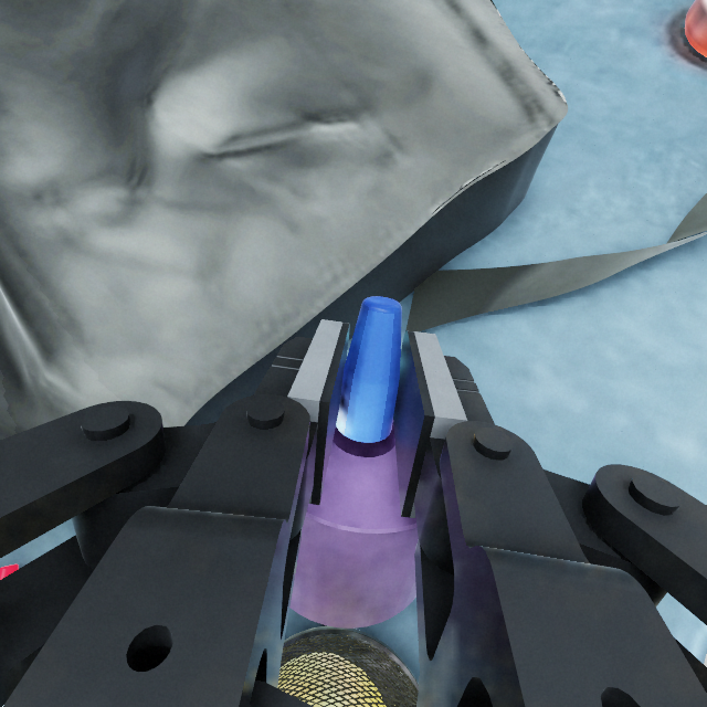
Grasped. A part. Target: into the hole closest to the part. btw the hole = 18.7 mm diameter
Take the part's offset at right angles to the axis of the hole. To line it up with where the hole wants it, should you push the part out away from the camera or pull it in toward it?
Push out
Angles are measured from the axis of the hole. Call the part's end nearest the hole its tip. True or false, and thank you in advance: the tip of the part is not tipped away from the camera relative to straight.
True
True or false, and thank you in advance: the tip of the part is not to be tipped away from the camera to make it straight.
False
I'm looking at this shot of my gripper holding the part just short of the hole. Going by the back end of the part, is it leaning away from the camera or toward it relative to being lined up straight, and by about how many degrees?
Away from the camera, 8°
